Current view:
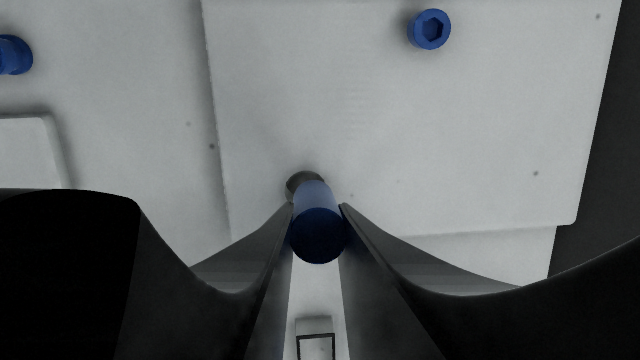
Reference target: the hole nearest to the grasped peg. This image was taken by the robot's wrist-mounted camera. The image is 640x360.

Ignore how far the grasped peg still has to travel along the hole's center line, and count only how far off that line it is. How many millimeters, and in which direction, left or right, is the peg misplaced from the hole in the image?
2.6 mm, right
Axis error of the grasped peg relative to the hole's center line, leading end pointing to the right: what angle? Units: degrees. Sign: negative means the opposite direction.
1
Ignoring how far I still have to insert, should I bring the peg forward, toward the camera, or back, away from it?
I should bring it forward.
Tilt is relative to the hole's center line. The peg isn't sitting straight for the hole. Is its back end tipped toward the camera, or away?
Toward
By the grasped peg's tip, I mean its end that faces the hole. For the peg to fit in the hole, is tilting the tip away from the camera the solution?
No
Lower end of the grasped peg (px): (313, 199)
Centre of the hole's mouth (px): (305, 190)
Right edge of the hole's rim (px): (326, 187)
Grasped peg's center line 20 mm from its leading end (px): (315, 211)
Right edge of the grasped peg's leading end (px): (333, 196)
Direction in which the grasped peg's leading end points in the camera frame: [-0.04, -0.15, 0.99]
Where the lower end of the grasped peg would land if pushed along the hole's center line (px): (312, 195)
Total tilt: 11°
